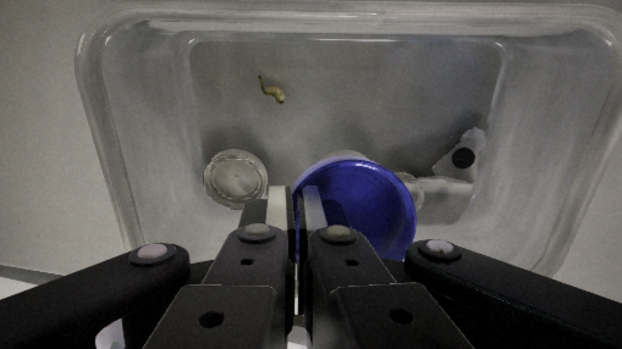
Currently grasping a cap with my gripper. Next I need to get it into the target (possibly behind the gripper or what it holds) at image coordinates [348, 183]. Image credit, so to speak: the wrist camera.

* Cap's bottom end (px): (344, 214)
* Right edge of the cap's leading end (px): (403, 204)
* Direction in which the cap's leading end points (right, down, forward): [-0.07, -0.19, 0.98]
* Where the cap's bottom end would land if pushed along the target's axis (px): (342, 197)
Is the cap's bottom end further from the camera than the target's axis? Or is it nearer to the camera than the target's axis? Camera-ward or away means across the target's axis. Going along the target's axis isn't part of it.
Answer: Further
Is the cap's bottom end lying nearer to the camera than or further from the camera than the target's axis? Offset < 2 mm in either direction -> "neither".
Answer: Further
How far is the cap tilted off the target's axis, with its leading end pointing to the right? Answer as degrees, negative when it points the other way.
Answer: -8
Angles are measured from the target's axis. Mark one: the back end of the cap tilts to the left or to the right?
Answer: right
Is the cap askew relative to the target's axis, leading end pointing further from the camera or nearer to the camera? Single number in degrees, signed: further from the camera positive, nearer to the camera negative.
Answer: 16
